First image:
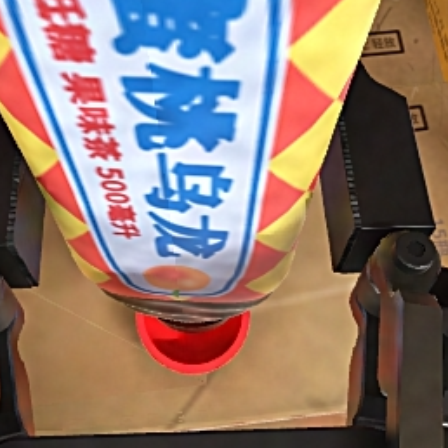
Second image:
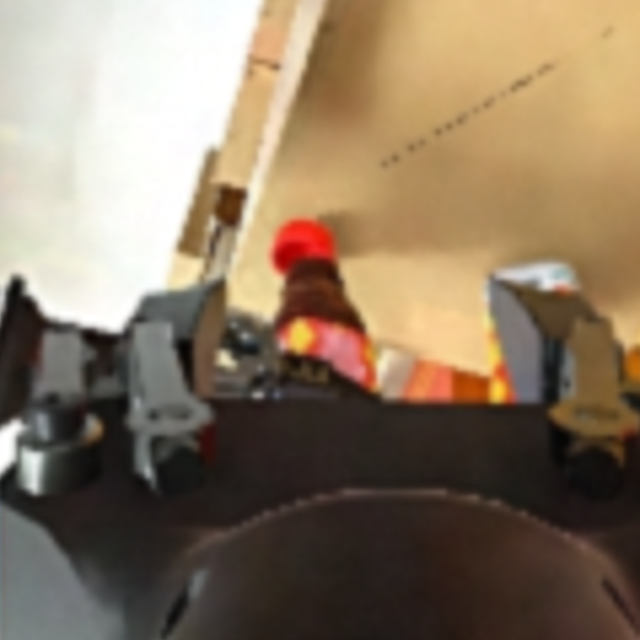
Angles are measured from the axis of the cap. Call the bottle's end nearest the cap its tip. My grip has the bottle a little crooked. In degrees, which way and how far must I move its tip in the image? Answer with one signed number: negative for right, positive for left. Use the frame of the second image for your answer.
-9°
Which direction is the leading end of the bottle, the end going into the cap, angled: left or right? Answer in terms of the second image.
left
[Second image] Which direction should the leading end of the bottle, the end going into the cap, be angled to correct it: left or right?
right
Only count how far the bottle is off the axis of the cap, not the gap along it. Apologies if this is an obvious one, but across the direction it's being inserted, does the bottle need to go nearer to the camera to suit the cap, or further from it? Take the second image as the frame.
nearer
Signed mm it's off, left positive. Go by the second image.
-8.3 mm
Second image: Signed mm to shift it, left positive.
8.3 mm
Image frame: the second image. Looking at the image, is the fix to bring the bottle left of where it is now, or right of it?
The fix is to bring it left.
